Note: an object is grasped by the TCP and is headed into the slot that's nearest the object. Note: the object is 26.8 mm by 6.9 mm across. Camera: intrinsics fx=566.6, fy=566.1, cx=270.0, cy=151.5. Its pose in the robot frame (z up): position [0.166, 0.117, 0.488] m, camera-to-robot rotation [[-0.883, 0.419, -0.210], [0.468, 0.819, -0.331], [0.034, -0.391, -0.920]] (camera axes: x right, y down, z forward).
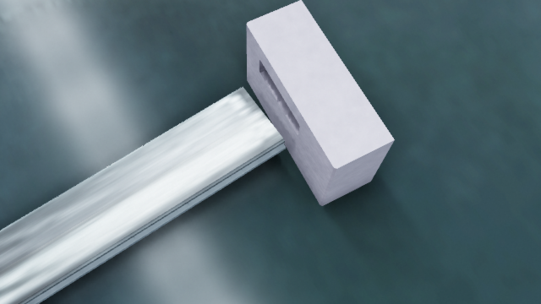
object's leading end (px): [263, 117]
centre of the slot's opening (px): [278, 97]
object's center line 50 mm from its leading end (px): [136, 194]
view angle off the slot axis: 75 degrees
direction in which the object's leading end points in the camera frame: [0.83, -0.52, 0.18]
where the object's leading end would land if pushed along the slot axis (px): [278, 110]
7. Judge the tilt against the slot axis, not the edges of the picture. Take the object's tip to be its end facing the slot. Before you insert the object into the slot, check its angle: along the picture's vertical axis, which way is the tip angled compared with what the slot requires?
Up
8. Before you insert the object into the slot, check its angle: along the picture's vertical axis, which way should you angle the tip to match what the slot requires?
Down
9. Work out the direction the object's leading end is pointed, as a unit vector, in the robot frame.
[-0.99, -0.10, 0.07]
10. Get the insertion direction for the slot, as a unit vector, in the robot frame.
[-1.00, 0.00, 0.00]
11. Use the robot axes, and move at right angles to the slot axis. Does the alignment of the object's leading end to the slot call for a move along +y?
no
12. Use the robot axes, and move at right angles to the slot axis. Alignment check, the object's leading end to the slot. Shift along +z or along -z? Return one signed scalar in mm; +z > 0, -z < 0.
+8
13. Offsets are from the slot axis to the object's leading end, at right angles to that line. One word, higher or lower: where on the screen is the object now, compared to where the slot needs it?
lower
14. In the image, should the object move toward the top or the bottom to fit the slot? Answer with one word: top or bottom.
top
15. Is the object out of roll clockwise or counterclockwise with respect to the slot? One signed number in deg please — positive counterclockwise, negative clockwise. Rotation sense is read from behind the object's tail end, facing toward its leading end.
+8
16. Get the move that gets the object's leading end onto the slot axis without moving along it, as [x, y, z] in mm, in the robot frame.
[0.0, -0.8, 8.0]
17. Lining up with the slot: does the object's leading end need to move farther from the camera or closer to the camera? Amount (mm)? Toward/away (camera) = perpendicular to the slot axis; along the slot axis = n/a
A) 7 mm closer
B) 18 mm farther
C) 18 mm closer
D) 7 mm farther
A
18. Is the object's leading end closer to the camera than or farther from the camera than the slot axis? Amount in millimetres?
farther, 7 mm
